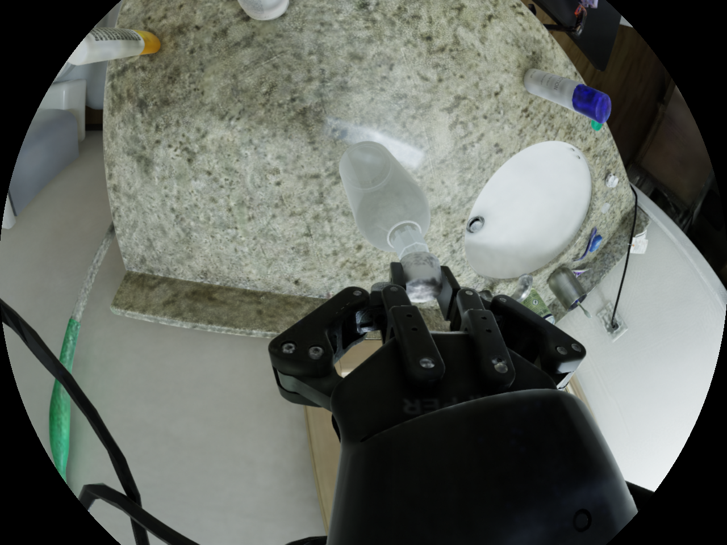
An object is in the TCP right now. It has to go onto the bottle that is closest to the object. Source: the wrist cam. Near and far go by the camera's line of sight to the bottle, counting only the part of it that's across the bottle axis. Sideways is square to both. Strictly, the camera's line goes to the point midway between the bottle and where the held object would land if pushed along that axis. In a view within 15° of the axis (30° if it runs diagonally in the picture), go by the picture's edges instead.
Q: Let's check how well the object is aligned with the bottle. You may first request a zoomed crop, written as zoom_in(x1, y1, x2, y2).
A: zoom_in(380, 210, 480, 310)
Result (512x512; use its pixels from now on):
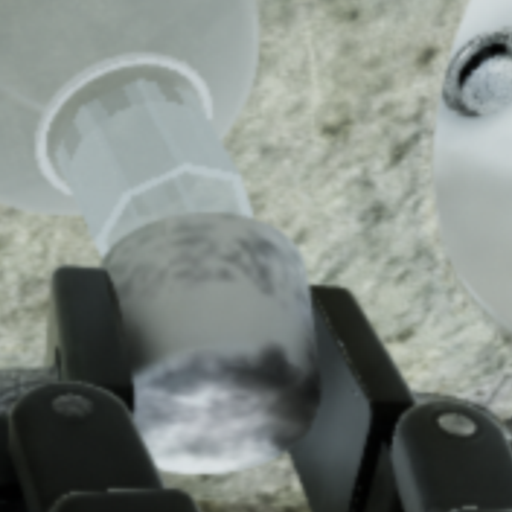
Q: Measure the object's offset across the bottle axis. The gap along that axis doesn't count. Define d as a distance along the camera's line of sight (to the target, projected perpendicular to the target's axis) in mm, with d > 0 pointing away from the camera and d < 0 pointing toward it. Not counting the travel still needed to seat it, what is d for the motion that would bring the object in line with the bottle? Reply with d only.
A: -2.8
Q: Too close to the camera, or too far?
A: Too far.
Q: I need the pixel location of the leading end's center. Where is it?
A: (200, 283)
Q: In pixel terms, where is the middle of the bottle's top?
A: (175, 229)
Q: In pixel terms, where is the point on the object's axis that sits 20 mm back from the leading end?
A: (210, 409)
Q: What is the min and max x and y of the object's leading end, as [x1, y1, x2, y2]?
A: [95, 212, 306, 345]
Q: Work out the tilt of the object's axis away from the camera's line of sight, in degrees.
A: 52 deg
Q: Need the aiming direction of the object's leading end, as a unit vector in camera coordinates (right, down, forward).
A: [0.07, -0.80, 0.60]
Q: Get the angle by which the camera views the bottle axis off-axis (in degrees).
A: 48 deg
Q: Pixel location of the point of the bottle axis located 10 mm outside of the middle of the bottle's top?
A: (201, 280)
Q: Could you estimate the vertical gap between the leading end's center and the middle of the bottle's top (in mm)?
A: 8.1 mm
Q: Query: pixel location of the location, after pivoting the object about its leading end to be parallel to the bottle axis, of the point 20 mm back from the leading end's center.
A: (255, 395)
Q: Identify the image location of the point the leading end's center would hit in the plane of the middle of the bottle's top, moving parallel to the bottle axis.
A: (180, 242)
